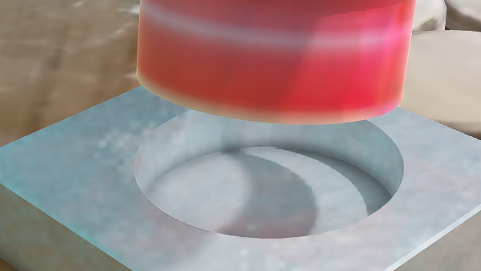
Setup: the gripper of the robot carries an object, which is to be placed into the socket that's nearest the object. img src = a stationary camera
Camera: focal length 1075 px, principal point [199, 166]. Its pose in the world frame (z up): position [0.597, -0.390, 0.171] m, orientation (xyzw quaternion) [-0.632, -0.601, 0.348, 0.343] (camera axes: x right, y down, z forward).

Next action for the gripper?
Tilt the object's top 4.9° left and 10.8° closer to the camera, pivoting on its bottom. Then push it straight in.
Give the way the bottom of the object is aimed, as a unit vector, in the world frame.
[0.18, -0.10, -0.98]
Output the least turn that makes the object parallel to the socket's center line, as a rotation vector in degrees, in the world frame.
[6, 10, 0]
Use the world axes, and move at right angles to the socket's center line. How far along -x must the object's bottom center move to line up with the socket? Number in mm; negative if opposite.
+1.0
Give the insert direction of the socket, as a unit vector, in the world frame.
[0.00, 0.00, -1.00]
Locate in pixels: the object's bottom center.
[268, 81]
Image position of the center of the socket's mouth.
[267, 160]
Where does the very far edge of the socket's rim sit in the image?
[268, 97]
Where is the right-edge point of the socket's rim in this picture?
[403, 161]
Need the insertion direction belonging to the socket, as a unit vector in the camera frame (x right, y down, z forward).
[0.03, 0.85, 0.52]
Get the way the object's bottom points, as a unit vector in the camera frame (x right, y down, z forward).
[-0.07, 0.93, 0.36]
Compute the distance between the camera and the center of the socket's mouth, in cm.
27.9 cm
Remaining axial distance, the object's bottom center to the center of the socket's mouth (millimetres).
23.5 mm
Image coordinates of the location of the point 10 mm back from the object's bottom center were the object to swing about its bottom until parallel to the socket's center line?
[269, 44]
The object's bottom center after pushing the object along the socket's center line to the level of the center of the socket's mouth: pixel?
[268, 162]
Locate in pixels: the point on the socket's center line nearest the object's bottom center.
[268, 79]
